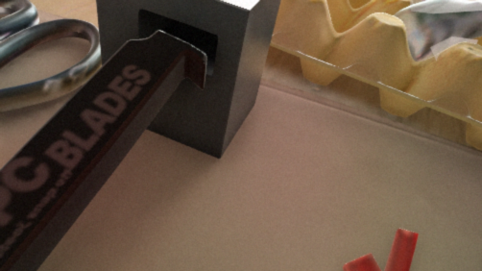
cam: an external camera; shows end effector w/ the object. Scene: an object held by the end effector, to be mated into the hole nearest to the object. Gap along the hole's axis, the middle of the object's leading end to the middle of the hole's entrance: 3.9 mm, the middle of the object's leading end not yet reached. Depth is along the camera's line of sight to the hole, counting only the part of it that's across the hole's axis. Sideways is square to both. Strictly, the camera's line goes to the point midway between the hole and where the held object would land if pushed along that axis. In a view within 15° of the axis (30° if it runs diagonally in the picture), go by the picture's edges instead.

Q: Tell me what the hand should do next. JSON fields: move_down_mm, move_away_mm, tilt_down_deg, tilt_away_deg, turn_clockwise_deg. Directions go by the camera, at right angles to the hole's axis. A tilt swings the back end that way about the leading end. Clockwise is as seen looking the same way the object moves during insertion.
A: {"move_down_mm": -2.3, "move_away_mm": 1.7, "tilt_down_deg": -7, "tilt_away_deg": -9, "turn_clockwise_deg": -2}
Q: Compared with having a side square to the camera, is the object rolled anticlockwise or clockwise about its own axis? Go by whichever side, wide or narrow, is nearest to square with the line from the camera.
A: anticlockwise
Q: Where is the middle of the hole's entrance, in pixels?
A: (176, 42)
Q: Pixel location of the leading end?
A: (178, 50)
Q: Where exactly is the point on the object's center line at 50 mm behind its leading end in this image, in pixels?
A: (84, 162)
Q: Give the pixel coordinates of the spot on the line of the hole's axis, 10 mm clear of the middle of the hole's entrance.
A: (161, 54)
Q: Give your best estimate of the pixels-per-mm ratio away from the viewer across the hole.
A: 2.3
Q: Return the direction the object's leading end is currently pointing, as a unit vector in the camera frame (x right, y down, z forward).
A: [0.37, -0.71, 0.59]
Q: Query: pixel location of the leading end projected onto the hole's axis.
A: (171, 47)
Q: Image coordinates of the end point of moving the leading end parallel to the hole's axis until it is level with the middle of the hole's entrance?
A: (184, 45)
